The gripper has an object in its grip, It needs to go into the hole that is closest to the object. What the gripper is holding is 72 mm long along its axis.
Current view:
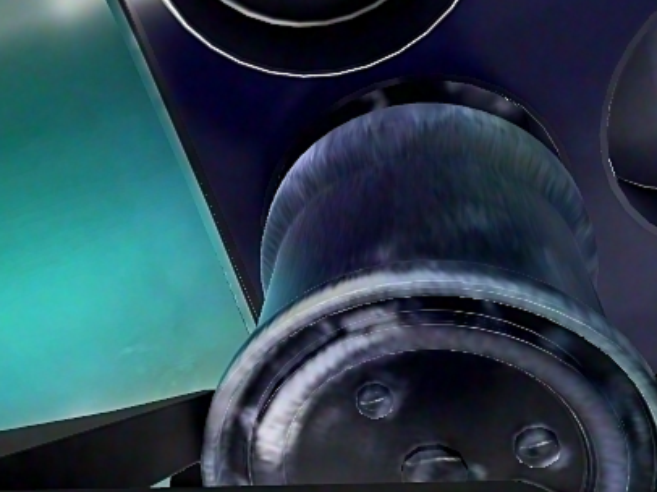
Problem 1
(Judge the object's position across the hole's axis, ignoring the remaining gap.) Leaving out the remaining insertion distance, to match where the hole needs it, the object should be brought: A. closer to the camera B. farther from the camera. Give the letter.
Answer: B

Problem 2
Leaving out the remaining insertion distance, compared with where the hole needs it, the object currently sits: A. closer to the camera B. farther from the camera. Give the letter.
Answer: A

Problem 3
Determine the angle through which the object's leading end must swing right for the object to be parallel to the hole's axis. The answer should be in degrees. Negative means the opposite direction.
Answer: -8

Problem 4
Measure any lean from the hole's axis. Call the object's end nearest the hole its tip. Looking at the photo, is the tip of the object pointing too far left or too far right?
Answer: It's pointing too far right.
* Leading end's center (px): [424, 250]
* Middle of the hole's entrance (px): [418, 222]
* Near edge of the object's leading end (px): [376, 107]
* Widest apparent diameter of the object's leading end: 322 px
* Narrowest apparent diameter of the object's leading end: 278 px
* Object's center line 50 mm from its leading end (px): [430, 393]
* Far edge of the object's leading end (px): [466, 375]
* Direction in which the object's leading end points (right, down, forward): [0.10, -0.43, 0.90]
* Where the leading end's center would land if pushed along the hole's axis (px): [411, 209]
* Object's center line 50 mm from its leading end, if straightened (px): [471, 388]
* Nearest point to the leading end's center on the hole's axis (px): [433, 263]
